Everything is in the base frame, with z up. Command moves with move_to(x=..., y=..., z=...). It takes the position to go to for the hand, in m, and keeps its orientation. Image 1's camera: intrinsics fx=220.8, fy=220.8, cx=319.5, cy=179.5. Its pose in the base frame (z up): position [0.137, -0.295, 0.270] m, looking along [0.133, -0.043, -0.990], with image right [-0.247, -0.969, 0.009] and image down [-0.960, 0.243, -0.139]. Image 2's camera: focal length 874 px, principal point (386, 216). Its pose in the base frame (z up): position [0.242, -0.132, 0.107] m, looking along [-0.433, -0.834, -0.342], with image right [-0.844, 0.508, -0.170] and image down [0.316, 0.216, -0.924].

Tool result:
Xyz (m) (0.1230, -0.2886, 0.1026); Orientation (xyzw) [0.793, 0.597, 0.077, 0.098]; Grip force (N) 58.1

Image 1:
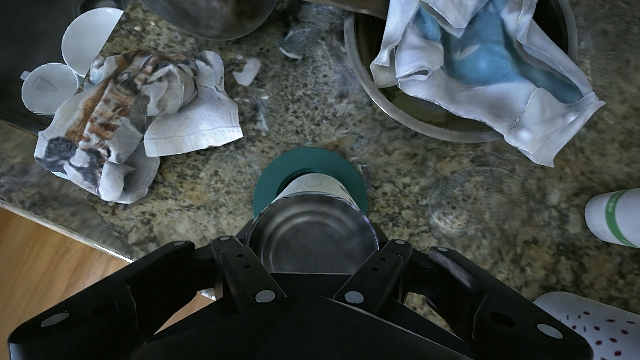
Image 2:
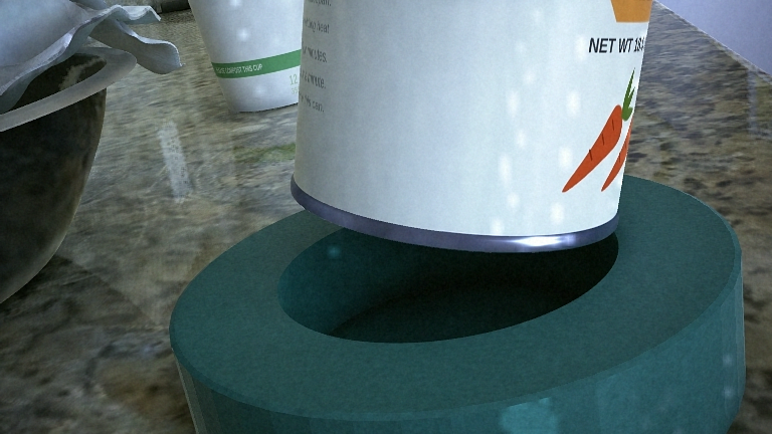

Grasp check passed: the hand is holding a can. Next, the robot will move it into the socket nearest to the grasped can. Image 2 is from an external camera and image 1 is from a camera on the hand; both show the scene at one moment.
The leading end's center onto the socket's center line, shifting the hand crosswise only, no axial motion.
move_to(x=0.1306, y=-0.2841, z=0.1026)
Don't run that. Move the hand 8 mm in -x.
move_to(x=0.1150, y=-0.2886, z=0.1026)
